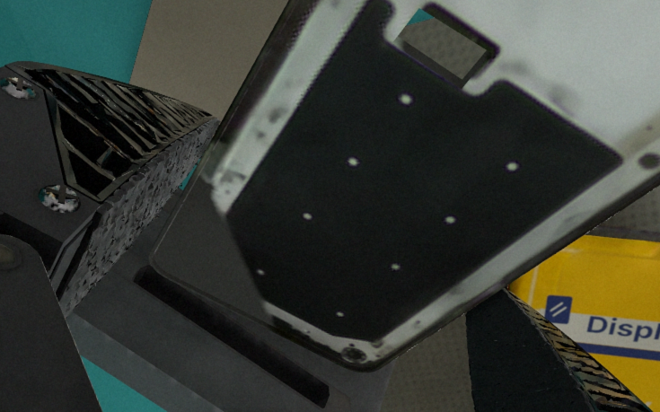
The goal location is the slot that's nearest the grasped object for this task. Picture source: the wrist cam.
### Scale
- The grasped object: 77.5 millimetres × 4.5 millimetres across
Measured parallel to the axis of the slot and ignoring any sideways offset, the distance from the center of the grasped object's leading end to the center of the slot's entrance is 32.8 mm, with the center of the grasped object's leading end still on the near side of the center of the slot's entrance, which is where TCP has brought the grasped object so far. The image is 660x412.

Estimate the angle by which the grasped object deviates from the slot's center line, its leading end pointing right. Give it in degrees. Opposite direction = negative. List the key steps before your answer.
Leading end at (260, 319)
50 mm back along its center line: (342, 235)
If it were straight, that would be at (340, 238)
The difference has a component of 1.7 px right
At about 3.71 px/mm, that's 1.7 / 3.71 = 0.5 mm
Its back end leans asin(0.5 / 50) = 1° that way, so its leading end points left
Answer: -1
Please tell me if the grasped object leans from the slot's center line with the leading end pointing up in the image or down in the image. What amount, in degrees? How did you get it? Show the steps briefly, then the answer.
Leading end at (260, 319)
50 mm back along its center line: (342, 235)
If it were straight, that would be at (340, 238)
The difference has a component of 3.5 px up in the image
At about 3.38 px/mm, that's 3.5 / 3.38 = 1.0 mm
Its back end leans asin(1.0 / 50) = 1° that way, so its leading end points down in the image
Answer: 1° down
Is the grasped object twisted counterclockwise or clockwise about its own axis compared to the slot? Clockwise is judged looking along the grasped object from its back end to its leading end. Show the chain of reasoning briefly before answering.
Across its leading end, its midline runs from (157, 267) to (355, 367)
Matched to the slot, that would run from (165, 255) to (351, 381)
So it's rolled about 9° counterclockwise
Answer: counterclockwise
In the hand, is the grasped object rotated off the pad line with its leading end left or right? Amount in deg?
1° left
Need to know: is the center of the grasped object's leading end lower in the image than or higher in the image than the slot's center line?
lower
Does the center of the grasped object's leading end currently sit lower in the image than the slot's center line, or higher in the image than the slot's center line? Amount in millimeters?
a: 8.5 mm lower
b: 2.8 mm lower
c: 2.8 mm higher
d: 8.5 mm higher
a
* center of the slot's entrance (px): (234, 336)
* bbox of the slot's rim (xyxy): [130, 262, 332, 409]
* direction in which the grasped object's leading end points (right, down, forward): [-0.48, 0.56, 0.68]
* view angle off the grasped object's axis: 34°
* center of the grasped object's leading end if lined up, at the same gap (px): (272, 296)
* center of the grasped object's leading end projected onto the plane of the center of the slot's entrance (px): (222, 357)
